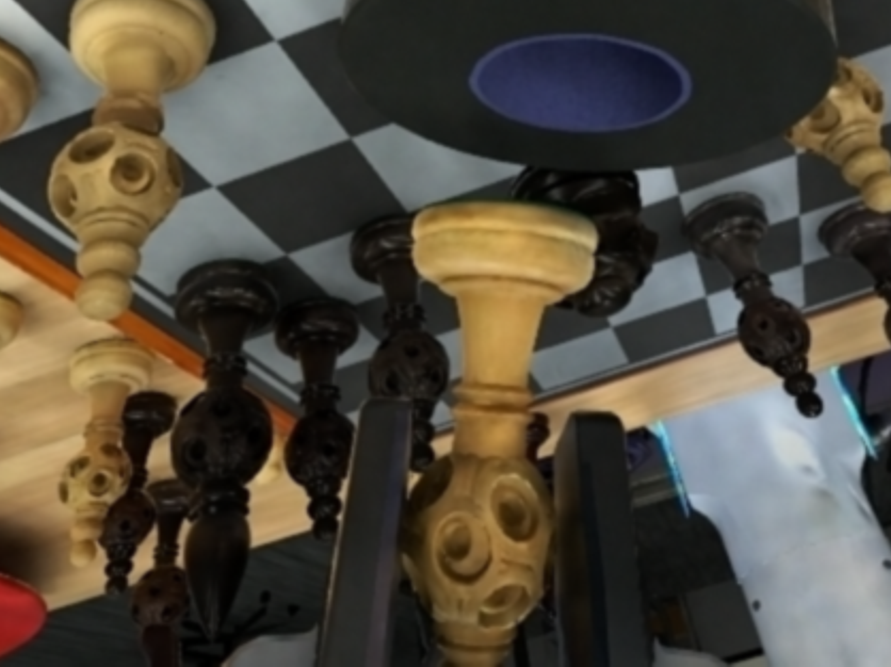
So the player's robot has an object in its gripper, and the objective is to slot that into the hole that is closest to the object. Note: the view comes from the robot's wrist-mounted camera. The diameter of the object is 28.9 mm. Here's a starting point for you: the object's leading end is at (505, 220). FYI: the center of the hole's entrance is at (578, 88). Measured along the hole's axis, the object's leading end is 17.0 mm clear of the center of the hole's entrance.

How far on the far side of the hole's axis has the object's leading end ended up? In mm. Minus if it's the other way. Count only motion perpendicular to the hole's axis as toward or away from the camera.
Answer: +14.5
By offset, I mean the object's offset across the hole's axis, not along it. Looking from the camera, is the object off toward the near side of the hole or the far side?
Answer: Far side
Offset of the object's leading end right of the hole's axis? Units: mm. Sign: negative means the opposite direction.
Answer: -10.1
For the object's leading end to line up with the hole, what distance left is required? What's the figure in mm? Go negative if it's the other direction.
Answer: -10.1
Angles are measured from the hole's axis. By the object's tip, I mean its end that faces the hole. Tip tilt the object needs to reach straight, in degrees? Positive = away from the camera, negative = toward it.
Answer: +3°
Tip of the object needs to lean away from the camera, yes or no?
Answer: Yes
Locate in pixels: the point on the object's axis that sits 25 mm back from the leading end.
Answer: (494, 391)
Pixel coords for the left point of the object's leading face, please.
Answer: (414, 215)
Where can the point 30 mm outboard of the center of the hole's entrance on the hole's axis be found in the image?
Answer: (571, 289)
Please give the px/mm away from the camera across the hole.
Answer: 2.9
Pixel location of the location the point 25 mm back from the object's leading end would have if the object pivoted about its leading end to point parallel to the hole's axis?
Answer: (492, 391)
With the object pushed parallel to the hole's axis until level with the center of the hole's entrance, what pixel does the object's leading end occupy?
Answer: (513, 122)
